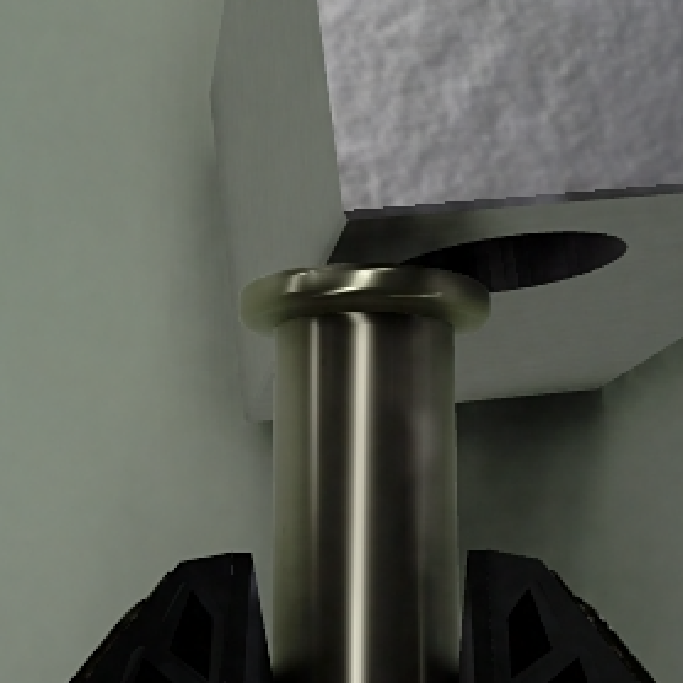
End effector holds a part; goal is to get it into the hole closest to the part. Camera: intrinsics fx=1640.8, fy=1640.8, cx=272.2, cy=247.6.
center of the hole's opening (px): (502, 266)
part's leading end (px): (363, 290)
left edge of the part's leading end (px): (239, 292)
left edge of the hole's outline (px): (379, 282)
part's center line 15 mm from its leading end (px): (364, 491)
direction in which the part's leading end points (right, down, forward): [0.01, -0.97, 0.25]
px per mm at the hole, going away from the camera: 2.8
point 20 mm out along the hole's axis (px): (539, 517)
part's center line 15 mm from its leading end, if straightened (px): (388, 489)
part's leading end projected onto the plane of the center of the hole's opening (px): (359, 261)
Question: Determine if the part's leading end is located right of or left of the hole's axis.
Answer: left
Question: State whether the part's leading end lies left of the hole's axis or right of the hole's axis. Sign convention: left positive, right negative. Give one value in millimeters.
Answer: 10.9
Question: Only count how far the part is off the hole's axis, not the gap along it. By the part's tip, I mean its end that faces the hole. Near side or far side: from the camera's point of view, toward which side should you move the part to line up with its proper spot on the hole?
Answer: Far side
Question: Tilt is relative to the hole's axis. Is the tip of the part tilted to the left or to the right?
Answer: The tip is tilted to the right.
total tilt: 7°
